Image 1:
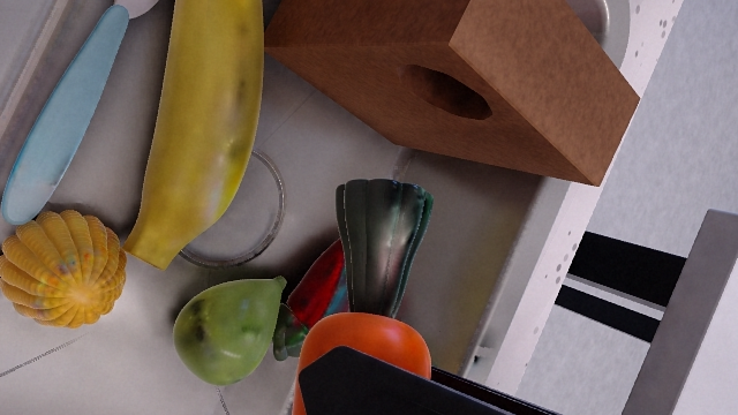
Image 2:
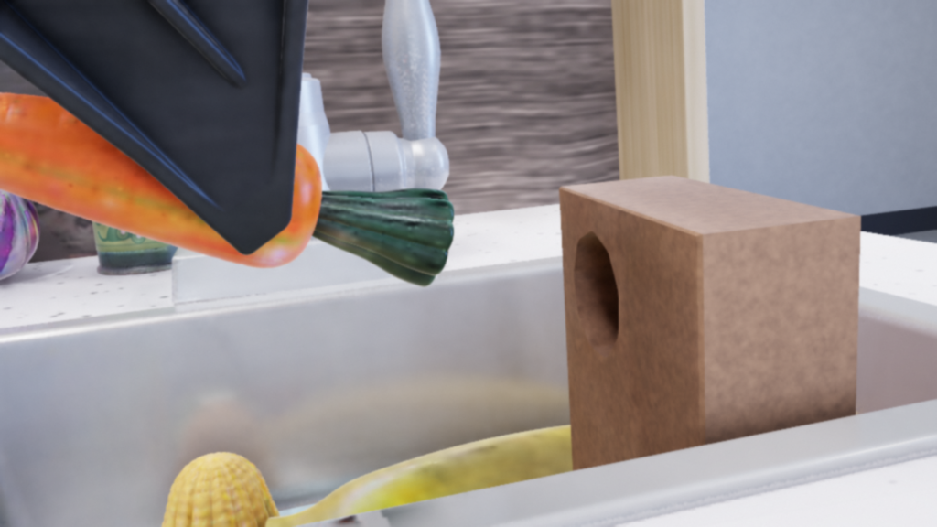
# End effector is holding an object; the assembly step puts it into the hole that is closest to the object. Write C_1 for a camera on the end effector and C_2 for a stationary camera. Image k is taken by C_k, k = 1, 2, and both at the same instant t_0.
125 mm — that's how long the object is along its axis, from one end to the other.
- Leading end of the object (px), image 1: (385, 189)
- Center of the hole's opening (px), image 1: (443, 93)
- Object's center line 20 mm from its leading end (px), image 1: (374, 271)
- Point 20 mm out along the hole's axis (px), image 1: (411, 156)
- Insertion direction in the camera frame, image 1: [0.45, -0.89, 0.09]
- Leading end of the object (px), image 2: (437, 240)
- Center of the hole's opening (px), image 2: (595, 294)
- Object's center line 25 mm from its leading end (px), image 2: (335, 216)
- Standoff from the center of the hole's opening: 34 mm
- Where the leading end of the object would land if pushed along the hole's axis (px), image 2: (572, 225)
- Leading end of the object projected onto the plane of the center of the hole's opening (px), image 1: (447, 66)
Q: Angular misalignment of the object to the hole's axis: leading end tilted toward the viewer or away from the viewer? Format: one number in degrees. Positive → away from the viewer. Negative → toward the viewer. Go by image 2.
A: 11.5
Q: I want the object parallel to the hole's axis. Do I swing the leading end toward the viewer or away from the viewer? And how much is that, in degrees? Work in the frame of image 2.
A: 11.5 degrees toward
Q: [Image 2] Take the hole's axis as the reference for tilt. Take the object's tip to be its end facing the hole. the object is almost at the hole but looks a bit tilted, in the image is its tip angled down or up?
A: its tip is angled down.
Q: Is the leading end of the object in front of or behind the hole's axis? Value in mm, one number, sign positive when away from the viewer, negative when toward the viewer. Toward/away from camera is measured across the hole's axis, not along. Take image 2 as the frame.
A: 10
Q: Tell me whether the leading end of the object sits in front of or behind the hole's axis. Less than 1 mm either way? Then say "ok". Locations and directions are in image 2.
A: Behind
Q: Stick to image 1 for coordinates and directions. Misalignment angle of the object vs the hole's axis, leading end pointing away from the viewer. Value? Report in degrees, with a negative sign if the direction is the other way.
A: 11.8
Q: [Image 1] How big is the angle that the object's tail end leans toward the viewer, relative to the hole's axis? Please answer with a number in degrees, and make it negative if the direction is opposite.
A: 11.8
